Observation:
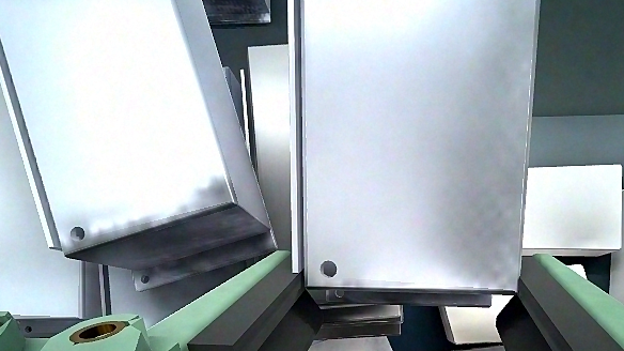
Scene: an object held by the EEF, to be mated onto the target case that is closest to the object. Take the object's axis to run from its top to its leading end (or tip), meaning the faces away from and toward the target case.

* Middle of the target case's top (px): (323, 171)
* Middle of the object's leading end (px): (412, 124)
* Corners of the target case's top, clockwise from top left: (244, 44), (380, 34), (403, 299), (265, 311)
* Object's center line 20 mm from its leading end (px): (410, 94)
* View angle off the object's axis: 20°
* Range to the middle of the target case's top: 14.3 cm
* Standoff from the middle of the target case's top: 25.1 mm
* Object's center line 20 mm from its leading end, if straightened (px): (418, 80)
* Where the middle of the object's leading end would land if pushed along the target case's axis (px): (407, 161)

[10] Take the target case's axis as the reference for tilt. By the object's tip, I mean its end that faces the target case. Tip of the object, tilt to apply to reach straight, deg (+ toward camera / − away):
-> 8°

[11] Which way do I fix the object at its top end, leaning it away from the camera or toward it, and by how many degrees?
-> Away from the camera, 8°

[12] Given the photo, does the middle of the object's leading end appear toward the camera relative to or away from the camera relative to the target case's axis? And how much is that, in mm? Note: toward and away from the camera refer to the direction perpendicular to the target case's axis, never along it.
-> 0.1 mm away

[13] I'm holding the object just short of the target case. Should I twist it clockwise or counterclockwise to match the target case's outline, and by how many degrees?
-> Counterclockwise, 6 degrees.

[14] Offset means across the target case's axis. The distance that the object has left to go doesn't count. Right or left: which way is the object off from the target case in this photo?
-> It's off to the right.

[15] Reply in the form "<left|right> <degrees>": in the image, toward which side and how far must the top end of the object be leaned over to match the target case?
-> right 7
